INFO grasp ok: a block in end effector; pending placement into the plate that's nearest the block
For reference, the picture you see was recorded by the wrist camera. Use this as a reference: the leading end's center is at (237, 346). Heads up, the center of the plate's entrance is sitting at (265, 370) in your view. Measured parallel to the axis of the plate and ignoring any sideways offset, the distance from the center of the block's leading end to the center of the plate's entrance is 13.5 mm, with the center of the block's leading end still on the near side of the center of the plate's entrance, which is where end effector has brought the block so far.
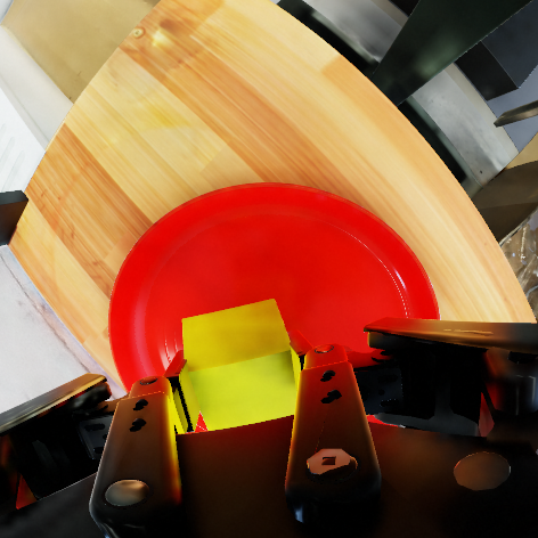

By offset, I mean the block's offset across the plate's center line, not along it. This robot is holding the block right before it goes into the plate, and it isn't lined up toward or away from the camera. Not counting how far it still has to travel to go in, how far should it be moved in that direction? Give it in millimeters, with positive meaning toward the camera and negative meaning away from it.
-17 mm

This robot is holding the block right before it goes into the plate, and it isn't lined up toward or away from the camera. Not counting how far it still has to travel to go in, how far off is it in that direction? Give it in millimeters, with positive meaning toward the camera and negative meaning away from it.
+17 mm

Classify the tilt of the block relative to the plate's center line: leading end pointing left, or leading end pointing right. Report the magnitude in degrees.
Left, 17.9°

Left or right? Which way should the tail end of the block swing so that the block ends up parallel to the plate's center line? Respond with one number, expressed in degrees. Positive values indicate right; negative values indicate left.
-17.9

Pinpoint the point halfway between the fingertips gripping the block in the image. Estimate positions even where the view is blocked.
(242, 361)

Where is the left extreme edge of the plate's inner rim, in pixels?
(111, 314)

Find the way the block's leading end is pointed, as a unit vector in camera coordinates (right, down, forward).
[-0.09, -0.27, 0.96]

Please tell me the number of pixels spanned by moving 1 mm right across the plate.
2.0

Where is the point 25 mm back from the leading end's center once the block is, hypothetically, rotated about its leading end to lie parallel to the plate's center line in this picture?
(223, 377)

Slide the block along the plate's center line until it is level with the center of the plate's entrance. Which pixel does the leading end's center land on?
(243, 333)
